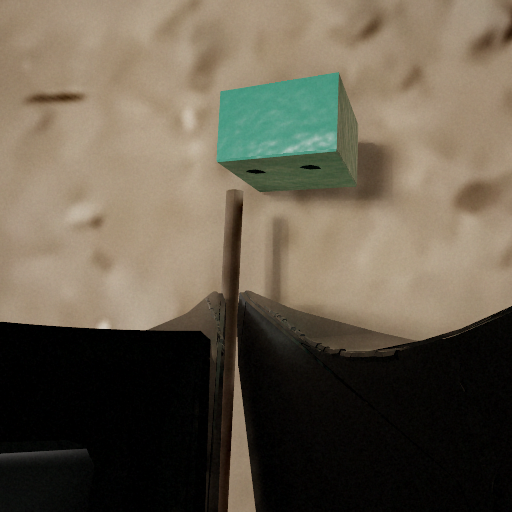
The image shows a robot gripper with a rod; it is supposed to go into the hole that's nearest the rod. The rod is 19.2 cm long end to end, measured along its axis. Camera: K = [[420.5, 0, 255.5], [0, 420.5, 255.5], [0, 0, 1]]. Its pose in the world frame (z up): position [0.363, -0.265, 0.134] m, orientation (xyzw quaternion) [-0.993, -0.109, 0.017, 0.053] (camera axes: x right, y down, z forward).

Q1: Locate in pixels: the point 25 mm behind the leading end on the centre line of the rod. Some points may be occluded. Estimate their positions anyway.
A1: [230, 281]
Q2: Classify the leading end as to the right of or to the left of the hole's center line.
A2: Left
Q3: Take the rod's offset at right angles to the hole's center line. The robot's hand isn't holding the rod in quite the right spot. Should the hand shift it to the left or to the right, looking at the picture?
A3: It should shift it to the right.
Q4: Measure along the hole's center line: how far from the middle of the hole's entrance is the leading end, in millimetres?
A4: 6 mm
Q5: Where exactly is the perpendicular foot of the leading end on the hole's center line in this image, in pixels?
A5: [253, 191]
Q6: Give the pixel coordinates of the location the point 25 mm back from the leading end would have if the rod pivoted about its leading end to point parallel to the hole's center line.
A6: [230, 281]
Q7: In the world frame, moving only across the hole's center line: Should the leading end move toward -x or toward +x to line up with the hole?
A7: +x
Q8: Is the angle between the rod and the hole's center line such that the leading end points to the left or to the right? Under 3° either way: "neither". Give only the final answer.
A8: neither
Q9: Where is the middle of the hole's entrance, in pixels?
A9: [254, 171]
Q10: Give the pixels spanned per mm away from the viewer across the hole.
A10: 1.1
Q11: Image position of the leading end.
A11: [235, 190]
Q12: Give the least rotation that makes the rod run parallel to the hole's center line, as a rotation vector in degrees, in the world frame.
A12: [-1, 0, 0]
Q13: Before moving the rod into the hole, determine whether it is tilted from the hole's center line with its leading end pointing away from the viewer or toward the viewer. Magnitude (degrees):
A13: Toward, 1°
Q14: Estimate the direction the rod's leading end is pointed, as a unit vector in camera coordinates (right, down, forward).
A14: [0.05, -0.99, 0.10]
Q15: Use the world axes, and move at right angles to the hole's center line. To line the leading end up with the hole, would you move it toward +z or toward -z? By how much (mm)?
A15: 0 mm
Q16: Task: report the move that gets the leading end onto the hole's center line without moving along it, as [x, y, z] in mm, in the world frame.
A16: [5.0, 0.9, 0.0]
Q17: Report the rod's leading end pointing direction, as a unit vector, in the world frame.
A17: [-0.17, 0.99, 0.01]
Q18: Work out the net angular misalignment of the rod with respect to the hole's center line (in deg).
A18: 1°
